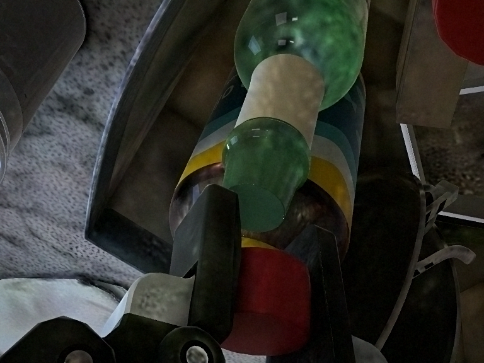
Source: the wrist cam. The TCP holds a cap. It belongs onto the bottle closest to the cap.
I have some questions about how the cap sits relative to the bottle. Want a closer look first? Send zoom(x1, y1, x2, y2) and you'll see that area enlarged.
zoom(160, 123, 400, 363)
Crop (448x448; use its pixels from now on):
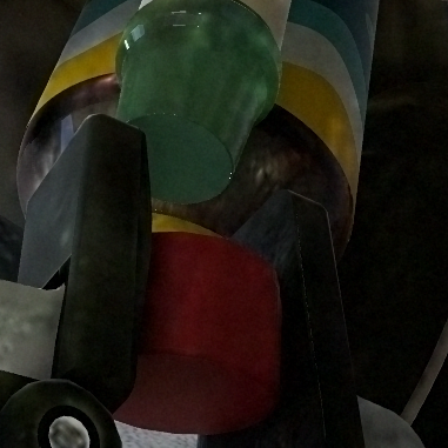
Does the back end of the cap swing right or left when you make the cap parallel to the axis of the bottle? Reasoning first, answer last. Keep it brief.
Leading end at (184, 280)
10 mm back along its center line: (176, 358)
If it were straight, that would be at (166, 349)
The difference has a component of 12.1 px right
At about 8.76 px/mm, that's 12.1 / 8.76 = 1.4 mm
Its back end leans asin(1.4 / 10) = 8° that way, so its leading end points left
So: Left
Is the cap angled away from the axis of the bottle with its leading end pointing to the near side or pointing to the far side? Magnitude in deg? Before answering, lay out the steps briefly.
Leading end at (184, 280)
10 mm back along its center line: (176, 358)
If it were straight, that would be at (166, 349)
The difference has a component of 6.7 px to the far side
At about 4.86 px/mm, that's 6.7 / 4.86 = 1.4 mm
Its back end leans asin(1.4 / 10) = 8° that way, so its leading end points to the near side
So: 8 degrees to the near side
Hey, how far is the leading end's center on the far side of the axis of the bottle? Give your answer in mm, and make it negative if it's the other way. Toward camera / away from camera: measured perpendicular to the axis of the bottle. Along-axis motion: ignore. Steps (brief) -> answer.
Leading end at (184, 280), bottle at (170, 161)
Gap along the axis ≈ 21.6 mm
Pushed straight on, it lands at (215, 156)
Its miss has a component of 16.3 px to the near side
Scale that way ≈ 5.01 px/mm
Offset = 16.3 / 5.01 = 3.3 mm
So: -3.3
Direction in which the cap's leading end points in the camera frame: [0.11, -0.78, 0.61]
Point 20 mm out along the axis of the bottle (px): (137, 272)
